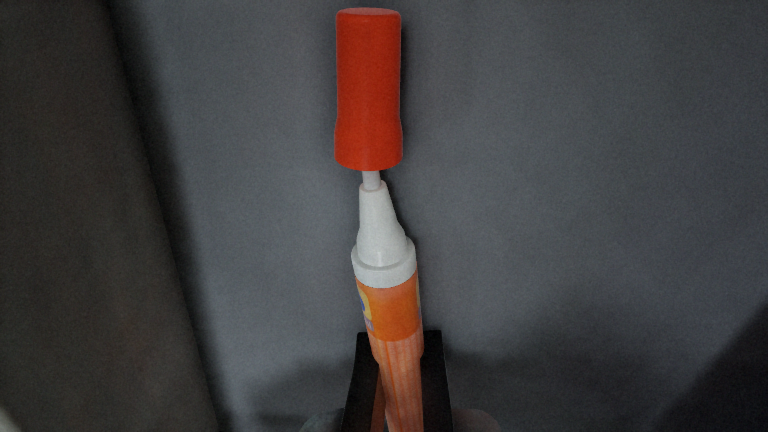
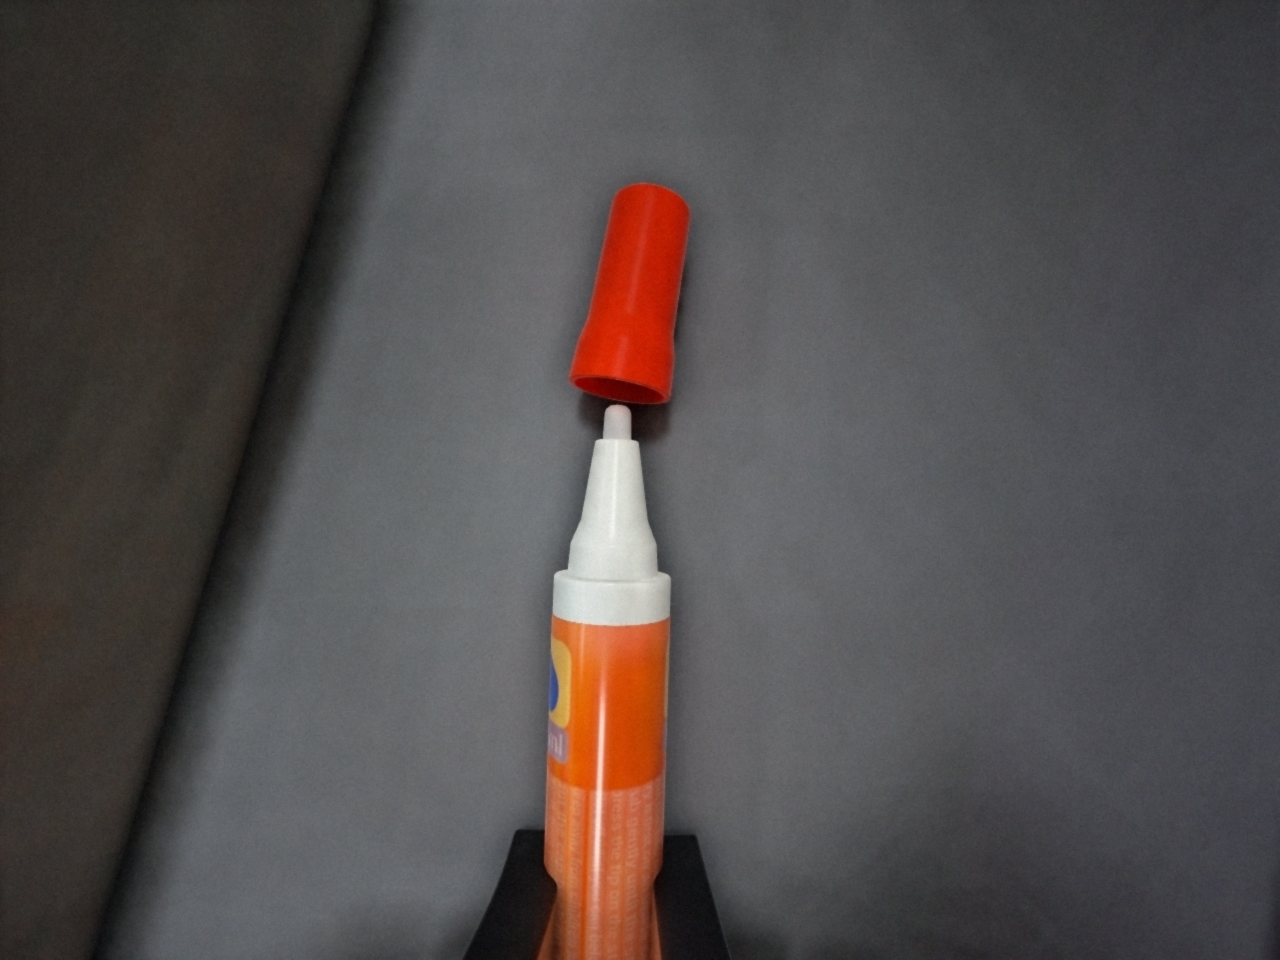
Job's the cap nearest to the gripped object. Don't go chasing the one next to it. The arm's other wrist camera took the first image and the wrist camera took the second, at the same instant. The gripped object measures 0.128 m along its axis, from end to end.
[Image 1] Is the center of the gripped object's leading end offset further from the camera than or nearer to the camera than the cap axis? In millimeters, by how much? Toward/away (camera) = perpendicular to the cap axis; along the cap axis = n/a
nearer, 0.2 mm
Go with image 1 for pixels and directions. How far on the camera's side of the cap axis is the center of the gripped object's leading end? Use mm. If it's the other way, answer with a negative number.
0.2
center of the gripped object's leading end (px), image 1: (369, 165)
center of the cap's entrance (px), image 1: (368, 155)
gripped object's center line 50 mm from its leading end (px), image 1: (393, 322)
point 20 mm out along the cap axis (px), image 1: (368, 231)
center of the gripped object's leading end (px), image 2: (618, 405)
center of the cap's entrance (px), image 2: (619, 390)
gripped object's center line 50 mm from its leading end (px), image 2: (606, 772)
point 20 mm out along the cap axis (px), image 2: (594, 531)
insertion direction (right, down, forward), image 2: [0.17, -0.98, 0.06]
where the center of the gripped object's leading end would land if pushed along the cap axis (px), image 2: (620, 390)
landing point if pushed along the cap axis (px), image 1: (369, 155)
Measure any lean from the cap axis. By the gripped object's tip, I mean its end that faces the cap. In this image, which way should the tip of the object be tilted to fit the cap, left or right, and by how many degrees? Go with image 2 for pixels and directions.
Right, 8 degrees
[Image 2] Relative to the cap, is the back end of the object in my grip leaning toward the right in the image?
Yes
